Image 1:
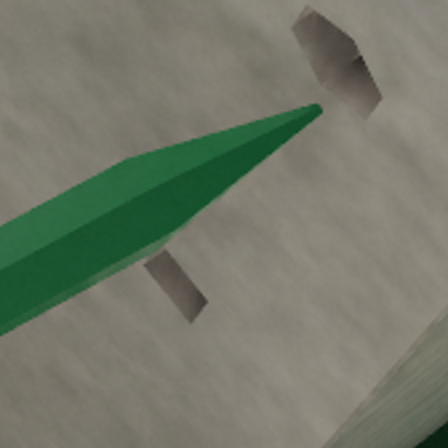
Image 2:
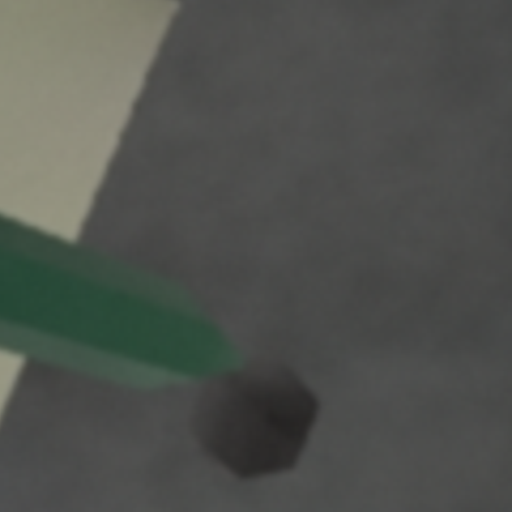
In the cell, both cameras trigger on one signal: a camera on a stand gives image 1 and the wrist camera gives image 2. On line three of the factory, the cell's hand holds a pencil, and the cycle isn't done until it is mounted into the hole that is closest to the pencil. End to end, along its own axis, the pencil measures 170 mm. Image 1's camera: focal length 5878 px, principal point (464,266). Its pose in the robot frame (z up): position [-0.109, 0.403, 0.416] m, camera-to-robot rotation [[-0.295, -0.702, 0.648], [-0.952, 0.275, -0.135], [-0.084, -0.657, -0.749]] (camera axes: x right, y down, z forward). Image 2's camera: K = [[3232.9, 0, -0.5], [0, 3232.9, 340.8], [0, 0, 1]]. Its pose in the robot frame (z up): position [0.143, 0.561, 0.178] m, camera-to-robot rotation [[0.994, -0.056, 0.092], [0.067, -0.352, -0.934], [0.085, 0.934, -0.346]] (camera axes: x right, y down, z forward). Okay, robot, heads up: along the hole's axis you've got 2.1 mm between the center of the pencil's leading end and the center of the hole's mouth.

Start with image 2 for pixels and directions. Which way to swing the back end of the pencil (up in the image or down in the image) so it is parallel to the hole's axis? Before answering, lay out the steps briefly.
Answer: Leading end at (238,362)
30 mm back along its center line: (97,315)
If it were straight, that would be at (90,220)
The difference has a component of 92.0 px down in the image
At about 15.49 px/mm, that's 92.0 / 15.49 = 5.9 mm
Its back end leans asin(5.9 / 30) = 11° that way, so its leading end points up in the image
Final answer: Up
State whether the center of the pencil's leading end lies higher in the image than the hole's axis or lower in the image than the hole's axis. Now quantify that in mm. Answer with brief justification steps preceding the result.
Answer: Leading end at (238,362), hole at (251,417)
Gap along the axis ≈ 2.1 mm
Pushed straight in, it lands at (247,371)
Its miss has a component of 46.7 px up in the image
Scale that way ≈ 13.71 px/mm
Offset = 46.7 / 13.71 = 3.4 mm
Final answer: 3.4 mm higher
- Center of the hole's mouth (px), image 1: (336,62)
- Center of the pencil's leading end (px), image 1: (318,109)
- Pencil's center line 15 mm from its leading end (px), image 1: (162,193)
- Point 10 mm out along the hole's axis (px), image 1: (233,137)
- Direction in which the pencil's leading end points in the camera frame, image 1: [0.73, -0.42, 0.55]
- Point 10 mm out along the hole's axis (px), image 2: (206,376)
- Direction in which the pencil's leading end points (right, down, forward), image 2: [0.35, 0.10, 0.93]
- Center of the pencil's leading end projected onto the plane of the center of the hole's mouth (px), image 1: (340,93)
